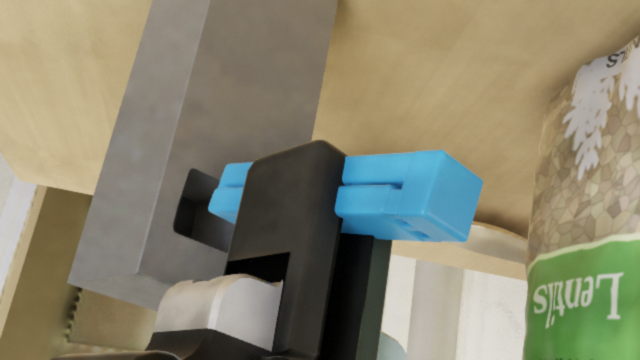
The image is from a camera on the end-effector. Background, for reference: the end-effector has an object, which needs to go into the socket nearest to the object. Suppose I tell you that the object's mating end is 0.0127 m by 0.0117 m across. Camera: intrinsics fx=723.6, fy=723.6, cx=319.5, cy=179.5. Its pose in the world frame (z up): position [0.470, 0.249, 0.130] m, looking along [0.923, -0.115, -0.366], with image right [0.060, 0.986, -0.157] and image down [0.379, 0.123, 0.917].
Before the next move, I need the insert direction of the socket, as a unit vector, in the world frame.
[0.67, -0.74, 0.00]
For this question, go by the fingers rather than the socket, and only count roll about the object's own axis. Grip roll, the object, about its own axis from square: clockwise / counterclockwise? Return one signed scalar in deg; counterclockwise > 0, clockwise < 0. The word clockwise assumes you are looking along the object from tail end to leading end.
0
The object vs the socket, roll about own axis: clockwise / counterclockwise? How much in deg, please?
Clockwise, 3°
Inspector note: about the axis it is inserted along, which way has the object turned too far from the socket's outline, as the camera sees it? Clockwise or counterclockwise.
clockwise
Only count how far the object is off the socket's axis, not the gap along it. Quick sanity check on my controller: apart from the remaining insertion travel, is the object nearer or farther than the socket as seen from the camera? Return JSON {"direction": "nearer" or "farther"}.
{"direction": "nearer"}
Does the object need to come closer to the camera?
No.
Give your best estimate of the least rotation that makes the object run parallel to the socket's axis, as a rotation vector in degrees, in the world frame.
[-7, -7, 0]
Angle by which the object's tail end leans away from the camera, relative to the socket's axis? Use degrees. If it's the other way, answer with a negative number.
-5
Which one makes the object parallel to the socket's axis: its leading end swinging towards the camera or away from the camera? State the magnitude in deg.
Towards, 5°
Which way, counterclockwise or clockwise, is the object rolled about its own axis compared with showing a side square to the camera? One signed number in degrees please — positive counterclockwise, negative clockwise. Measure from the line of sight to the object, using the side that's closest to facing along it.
-22
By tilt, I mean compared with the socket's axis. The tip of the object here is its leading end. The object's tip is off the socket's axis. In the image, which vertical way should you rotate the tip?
Down
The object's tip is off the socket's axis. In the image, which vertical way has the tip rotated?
Up
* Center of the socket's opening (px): [210, 210]
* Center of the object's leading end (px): [235, 197]
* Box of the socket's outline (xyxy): [171, 165, 245, 254]
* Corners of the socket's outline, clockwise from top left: [188, 165], [245, 192], [231, 254], [171, 231]
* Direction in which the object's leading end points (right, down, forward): [-0.66, 0.00, 0.75]
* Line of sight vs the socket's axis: 36°
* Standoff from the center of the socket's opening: 13 mm
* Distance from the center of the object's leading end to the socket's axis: 3 mm
